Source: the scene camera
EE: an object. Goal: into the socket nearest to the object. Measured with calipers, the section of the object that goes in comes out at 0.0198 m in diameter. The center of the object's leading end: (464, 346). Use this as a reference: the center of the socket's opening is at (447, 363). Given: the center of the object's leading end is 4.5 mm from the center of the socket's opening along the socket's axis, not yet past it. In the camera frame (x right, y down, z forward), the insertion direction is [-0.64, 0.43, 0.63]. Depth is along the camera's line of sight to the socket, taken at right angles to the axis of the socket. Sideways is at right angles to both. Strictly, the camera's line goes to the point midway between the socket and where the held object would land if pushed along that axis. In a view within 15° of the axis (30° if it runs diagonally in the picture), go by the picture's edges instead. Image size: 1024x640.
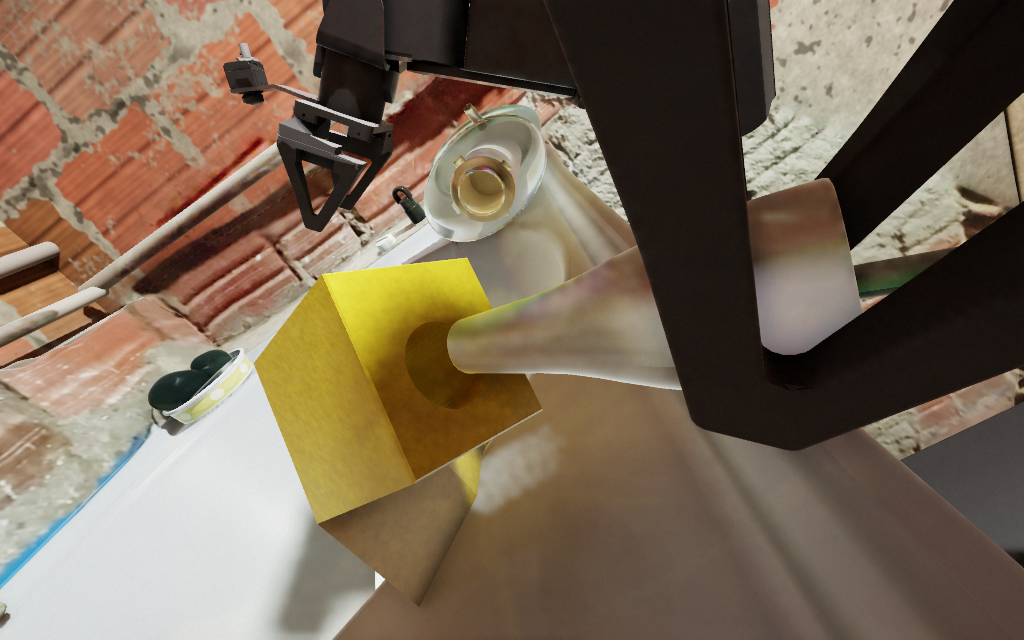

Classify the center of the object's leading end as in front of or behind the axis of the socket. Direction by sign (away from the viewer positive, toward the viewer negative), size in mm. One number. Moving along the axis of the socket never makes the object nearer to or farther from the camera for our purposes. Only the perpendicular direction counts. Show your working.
Leading end at (464, 346), socket at (447, 363)
Gap along the axis ≈ 4.5 mm
Pushed straight in, it lands at (453, 354)
Its miss has a component of 10.4 px away from the viewer
Scale that way ≈ 3.37 px/mm
Offset = 10.4 / 3.37 = 3.1 mm
So: +3.1
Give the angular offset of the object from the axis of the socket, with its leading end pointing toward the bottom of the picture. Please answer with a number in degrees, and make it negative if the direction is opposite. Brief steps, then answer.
Leading end at (464, 346)
50 mm back along its center line: (701, 307)
If it were straight, that would be at (654, 215)
The difference has a component of 105.3 px toward the bottom of the picture
At about 6.4 px/mm, that's 105.3 / 6.4 = 16.5 mm
Its tail end leans asin(16.5 / 50) = 19° that way, so its leading end points toward the top of the picture
So: -19
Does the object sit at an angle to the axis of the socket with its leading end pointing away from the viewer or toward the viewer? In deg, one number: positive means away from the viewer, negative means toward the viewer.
-3
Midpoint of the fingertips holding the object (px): (739, 357)
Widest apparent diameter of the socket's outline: 94 px
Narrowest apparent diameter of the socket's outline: 72 px
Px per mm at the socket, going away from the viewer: 3.5
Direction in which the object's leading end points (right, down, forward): [-0.82, 0.16, 0.56]
